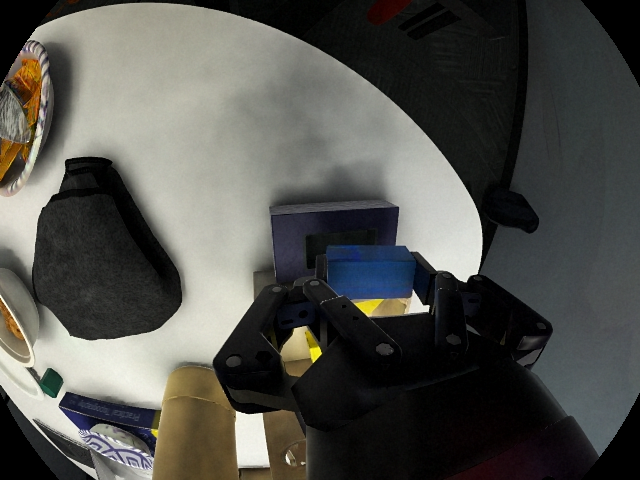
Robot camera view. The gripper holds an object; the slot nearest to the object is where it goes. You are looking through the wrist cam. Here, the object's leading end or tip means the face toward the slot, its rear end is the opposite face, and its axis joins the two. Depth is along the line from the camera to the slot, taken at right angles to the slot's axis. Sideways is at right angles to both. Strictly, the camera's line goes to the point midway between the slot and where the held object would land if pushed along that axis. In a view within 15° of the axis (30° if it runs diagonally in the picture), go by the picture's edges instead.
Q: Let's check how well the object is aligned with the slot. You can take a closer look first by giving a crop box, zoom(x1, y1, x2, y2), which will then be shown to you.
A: zoom(260, 160, 430, 330)
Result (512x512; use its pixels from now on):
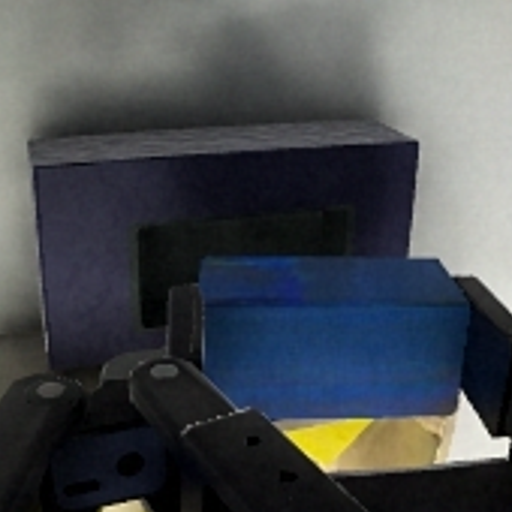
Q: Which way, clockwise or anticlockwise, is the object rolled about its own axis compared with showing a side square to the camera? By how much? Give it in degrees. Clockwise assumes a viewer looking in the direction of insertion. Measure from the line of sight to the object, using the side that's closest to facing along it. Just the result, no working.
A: Clockwise, 17.3°
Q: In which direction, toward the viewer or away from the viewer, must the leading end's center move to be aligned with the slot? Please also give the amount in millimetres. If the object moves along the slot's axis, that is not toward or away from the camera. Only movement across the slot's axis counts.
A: Toward, 8 mm
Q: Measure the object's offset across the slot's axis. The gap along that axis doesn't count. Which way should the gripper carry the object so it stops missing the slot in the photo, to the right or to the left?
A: It should carry it to the left.
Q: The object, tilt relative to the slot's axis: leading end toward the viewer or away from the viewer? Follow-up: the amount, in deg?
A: Away, 12.5°
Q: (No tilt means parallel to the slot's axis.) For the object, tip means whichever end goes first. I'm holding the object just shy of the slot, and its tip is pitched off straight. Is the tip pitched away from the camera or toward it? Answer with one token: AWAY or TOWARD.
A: AWAY
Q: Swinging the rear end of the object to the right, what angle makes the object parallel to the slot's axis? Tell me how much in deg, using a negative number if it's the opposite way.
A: 12.2
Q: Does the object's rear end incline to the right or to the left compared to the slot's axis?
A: Left
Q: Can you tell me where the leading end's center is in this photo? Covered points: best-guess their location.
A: [320, 310]
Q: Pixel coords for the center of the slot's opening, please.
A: [246, 268]
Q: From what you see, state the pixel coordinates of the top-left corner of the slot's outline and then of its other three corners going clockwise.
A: [136, 227], [348, 208], [340, 303], [140, 329]
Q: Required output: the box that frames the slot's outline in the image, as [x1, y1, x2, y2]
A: [136, 208, 348, 329]
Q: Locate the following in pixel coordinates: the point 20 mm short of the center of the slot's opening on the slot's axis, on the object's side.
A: [272, 299]
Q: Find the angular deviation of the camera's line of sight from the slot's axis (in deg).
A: 30.5°
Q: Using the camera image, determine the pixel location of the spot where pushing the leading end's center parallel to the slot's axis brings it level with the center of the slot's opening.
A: [282, 268]
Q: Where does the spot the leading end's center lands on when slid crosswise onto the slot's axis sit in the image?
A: [281, 311]
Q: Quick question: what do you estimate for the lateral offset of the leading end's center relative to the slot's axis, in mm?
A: 11 mm
